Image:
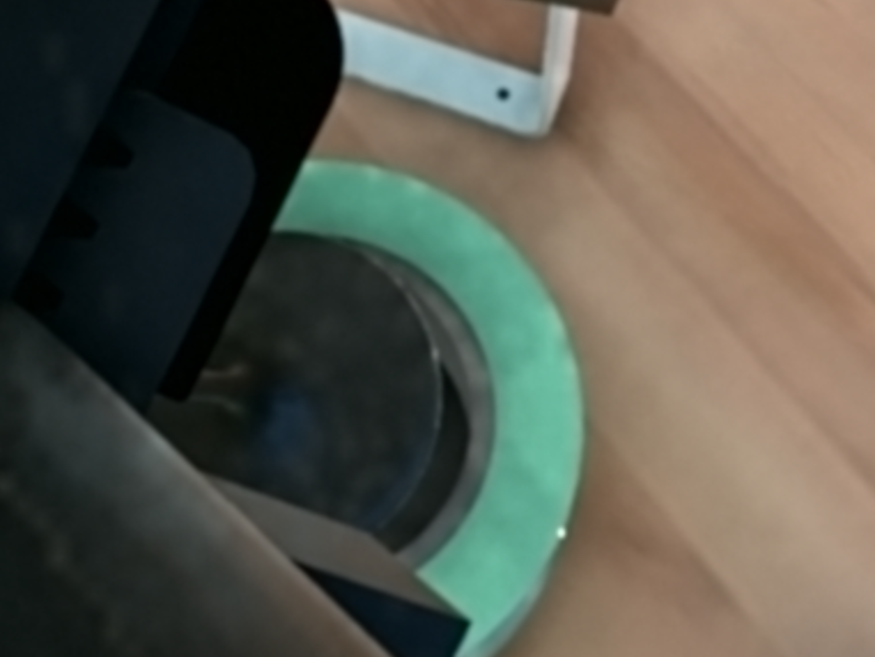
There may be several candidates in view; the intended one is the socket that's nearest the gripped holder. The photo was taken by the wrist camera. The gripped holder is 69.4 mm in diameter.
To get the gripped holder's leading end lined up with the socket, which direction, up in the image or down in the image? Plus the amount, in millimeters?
1 mm down

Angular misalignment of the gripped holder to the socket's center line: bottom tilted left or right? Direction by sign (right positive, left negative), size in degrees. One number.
11

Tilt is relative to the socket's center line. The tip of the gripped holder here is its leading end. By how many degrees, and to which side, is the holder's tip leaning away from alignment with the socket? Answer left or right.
11 degrees, right

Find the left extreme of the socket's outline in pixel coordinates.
[144, 415]

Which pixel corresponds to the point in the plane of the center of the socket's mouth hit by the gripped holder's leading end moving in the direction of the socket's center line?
[288, 407]

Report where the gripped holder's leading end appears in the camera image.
[282, 392]

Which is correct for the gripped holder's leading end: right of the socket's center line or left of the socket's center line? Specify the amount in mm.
4 mm left

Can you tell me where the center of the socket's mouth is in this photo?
[307, 411]

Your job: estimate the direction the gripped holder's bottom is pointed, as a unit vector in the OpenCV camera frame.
[0.27, 0.21, 0.94]

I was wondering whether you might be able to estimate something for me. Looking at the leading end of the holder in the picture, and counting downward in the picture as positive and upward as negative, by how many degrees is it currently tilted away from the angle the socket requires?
-13°

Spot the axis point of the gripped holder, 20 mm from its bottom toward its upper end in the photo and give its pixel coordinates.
[253, 390]

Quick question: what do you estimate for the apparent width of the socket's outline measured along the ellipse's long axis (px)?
330

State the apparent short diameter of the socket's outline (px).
321
